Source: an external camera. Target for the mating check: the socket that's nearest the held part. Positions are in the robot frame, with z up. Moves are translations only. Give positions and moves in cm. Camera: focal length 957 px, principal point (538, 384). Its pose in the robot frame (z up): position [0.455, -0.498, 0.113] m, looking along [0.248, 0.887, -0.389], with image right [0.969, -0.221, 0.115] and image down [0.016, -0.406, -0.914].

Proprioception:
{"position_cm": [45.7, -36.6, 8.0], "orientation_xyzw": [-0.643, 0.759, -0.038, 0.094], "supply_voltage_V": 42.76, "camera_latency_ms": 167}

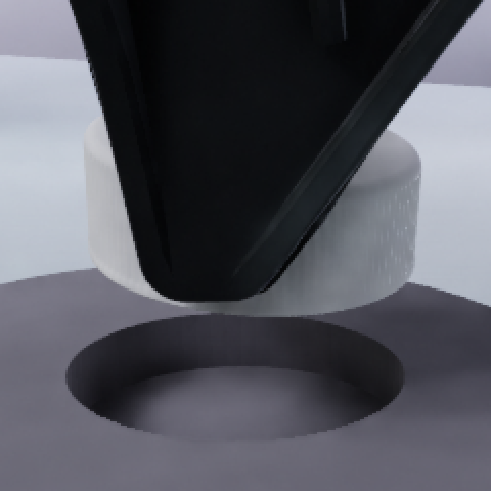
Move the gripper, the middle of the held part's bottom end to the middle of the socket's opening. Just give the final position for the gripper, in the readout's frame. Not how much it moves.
[45.5, -36.5, 6.2]
